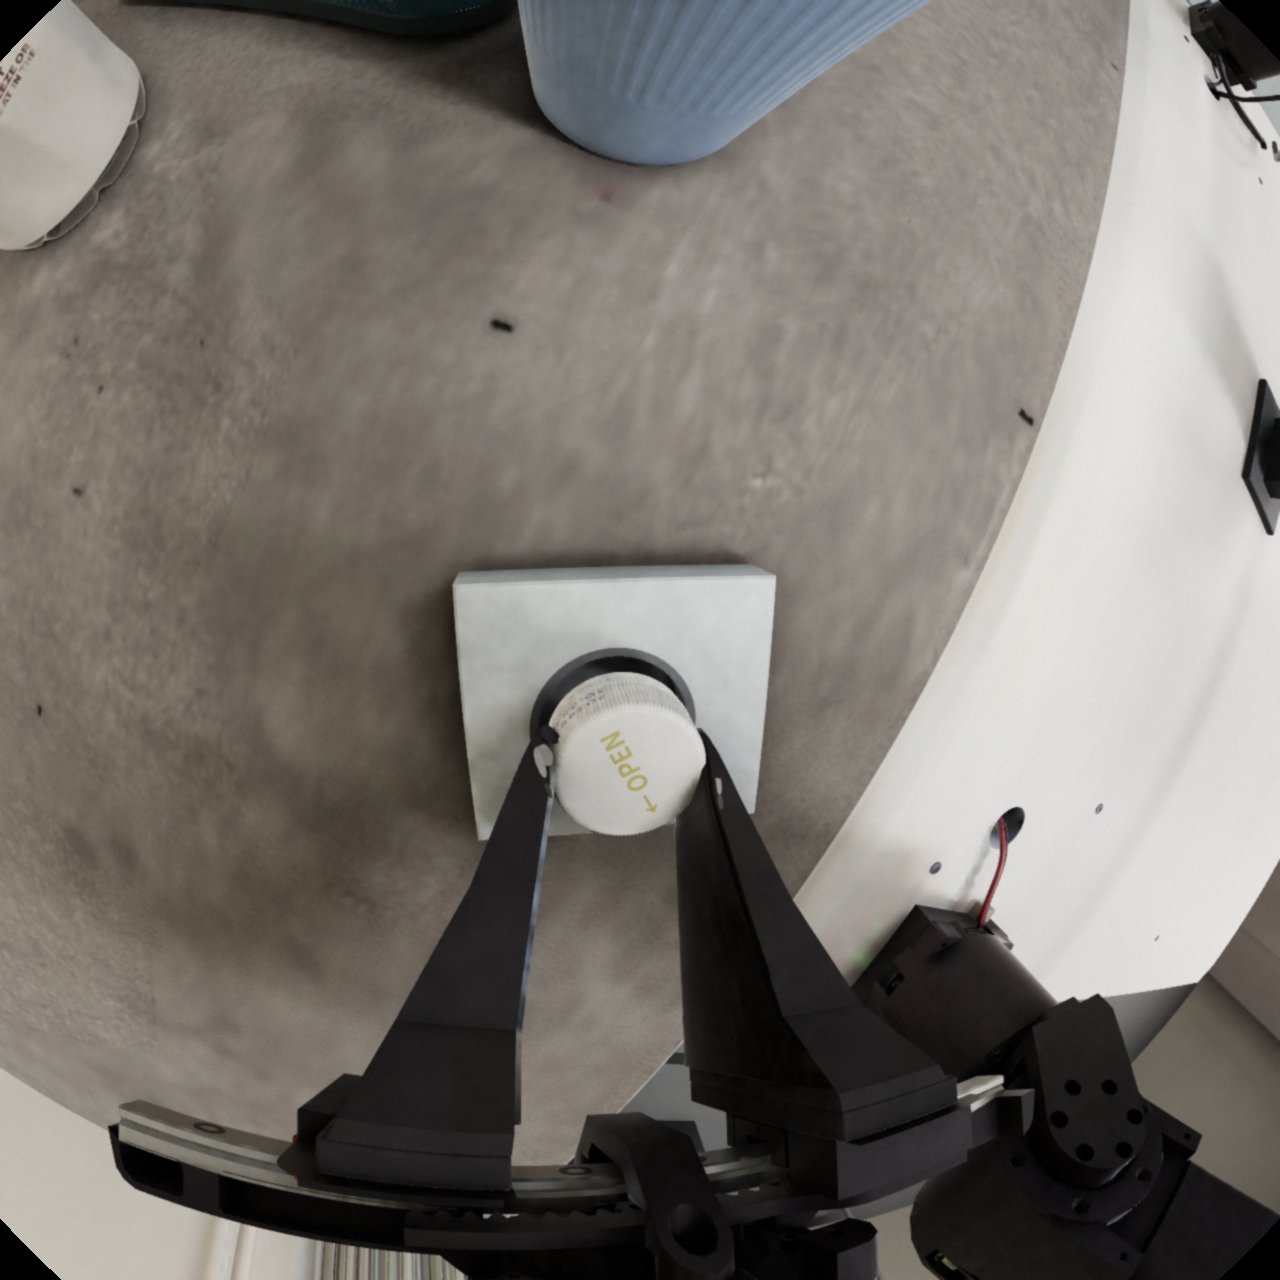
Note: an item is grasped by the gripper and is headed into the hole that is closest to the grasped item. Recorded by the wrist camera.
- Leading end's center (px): (618, 737)
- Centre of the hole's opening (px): (614, 728)
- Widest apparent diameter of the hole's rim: 151 px
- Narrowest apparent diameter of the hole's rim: 134 px
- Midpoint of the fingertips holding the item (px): (622, 743)
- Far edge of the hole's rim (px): (638, 787)
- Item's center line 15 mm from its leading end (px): (630, 775)
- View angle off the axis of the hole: 27°
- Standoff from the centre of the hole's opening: 12 mm
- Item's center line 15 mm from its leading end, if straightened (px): (632, 772)
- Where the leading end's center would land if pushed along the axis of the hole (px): (609, 715)
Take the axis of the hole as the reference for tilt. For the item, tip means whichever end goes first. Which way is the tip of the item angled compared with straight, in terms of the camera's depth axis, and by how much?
Toward the camera, 2°
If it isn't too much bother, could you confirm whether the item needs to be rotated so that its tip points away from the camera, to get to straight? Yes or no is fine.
Yes
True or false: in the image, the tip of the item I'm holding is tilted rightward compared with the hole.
True
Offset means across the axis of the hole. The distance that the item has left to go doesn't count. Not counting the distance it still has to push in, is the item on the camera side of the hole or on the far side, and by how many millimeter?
On the camera side, 4 mm.
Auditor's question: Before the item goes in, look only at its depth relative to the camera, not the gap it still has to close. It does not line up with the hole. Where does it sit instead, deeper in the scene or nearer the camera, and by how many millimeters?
Nearer the camera, 4 mm
